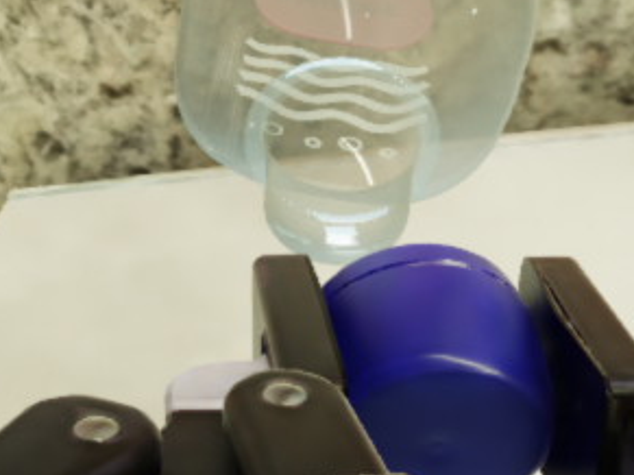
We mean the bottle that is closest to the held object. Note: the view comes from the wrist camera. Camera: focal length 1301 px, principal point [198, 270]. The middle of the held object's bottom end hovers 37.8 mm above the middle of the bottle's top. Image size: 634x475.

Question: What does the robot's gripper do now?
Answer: Tilt the held object's tail end 8 deg left, pivoting on its leading end. Move the held object 11 mm left and 9 mm away from the camera. Then push it straight on.
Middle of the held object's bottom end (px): [410, 324]
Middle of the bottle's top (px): [336, 208]
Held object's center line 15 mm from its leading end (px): [428, 407]
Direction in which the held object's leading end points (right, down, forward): [-0.02, -0.64, 0.77]
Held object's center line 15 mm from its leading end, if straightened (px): [410, 405]
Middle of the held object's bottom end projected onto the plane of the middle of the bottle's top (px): [411, 161]
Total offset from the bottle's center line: 15 mm
